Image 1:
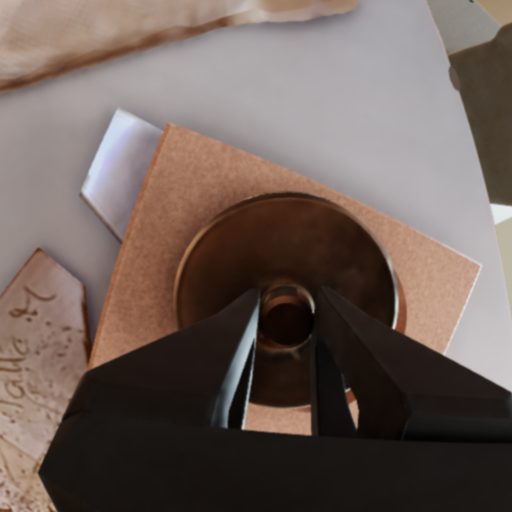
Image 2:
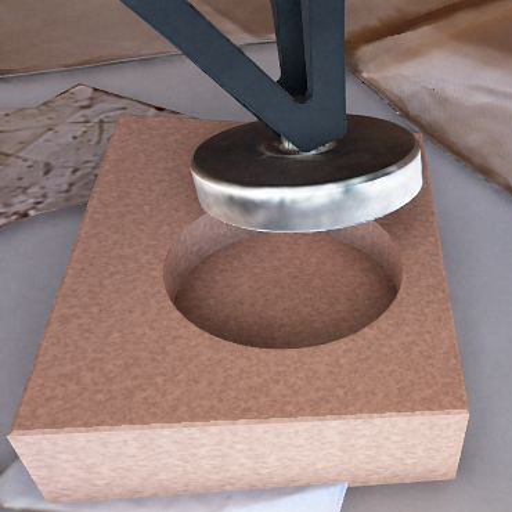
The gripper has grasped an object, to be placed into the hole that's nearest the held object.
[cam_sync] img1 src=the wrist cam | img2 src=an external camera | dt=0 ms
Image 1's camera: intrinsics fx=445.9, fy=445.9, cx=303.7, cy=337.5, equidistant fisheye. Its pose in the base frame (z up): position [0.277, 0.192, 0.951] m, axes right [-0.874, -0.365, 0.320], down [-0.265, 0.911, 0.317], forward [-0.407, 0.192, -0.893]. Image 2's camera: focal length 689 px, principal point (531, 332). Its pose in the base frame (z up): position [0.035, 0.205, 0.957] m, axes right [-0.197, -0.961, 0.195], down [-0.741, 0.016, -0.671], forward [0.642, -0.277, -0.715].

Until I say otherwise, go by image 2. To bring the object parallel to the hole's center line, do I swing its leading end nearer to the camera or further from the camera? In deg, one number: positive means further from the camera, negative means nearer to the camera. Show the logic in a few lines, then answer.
If it were straight, the object would be seen about 54° from end-on
It's seen about 68° from end-on
Its back end leans 68 - 54 = 14° further from the camera, so its leading end points nearer to the camera
=> 14

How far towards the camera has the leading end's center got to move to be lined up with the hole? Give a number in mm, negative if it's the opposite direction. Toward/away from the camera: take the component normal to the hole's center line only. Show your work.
Image 2: leading end at (315, 187), hole at (288, 264)
Image 1: leading end at (285, 297), hole at (326, 329)
Let g be the gap along the axis, d the offset away from image 2's camera, and s the offset to the right in image 2
s ≈ 9.3 mm
In image 2 it looks 24.3 mm out along the axis: 0.74 g + 0.67 d - 0.02 s = 24.3
In image 1 it looks -17.0 mm out along the axis: 0.47 g - 0.82 d - 0.33 s = -17.0
Solving: g = 11.7 mm, d = 23.7 mm
=> 23.7

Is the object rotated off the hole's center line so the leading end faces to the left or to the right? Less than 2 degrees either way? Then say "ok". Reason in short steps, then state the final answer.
Leading end at (315, 187)
10 mm back along its center line: (310, 157)
If it were straight, that would be at (314, 161)
The difference has a component of 3.8 px to the left
At about 3.34 px/mm, that's 3.8 / 3.34 = 1.1 mm
Its back end leans asin(1.1 / 10) = 6° that way, so its leading end points to the right
=> Right
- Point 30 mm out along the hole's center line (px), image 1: (361, 357)
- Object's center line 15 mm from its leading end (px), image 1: (286, 310)
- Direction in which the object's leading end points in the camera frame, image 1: [-0.05, -0.35, 0.93]
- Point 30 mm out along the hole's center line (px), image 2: (282, 184)
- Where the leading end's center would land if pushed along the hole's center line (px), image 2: (316, 215)
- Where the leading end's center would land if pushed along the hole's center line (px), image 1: (276, 289)

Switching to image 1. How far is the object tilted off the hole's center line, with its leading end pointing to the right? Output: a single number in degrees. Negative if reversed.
16

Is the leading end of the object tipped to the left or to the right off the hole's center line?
Right
